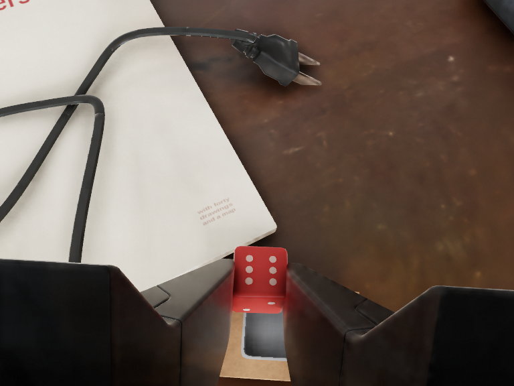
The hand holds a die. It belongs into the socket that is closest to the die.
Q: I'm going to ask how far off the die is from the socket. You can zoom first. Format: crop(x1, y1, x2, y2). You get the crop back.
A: crop(170, 176, 380, 386)
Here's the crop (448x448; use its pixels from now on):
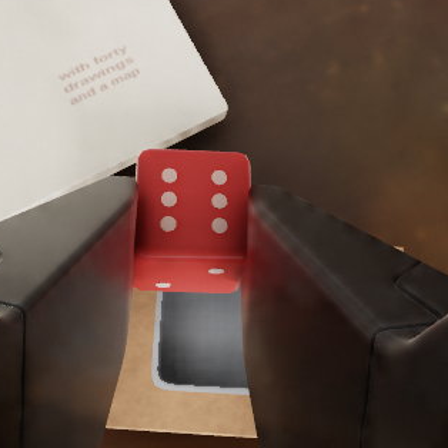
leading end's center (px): x=185, y=241
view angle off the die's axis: 20°

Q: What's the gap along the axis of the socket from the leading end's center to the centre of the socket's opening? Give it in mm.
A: Hard to tell when looking along the axis: probably 15 to 30 mm. A side view would help.
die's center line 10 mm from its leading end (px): x=191, y=213
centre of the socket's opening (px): x=213, y=328

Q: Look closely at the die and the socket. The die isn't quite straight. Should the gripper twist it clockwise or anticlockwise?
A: clockwise
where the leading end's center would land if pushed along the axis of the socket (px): x=175, y=266

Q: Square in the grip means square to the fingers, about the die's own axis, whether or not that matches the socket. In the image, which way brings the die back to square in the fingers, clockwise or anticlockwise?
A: clockwise

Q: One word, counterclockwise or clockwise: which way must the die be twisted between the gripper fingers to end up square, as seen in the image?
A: clockwise

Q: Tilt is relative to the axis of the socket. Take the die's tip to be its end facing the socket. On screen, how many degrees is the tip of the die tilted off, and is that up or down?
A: 11°, down

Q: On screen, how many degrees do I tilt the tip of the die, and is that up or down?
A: 11°, up
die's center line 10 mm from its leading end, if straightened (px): x=190, y=228

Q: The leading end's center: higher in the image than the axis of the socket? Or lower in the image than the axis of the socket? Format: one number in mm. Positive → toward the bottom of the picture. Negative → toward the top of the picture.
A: -9

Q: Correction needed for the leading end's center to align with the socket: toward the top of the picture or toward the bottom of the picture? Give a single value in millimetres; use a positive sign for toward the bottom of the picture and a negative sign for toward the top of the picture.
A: 9
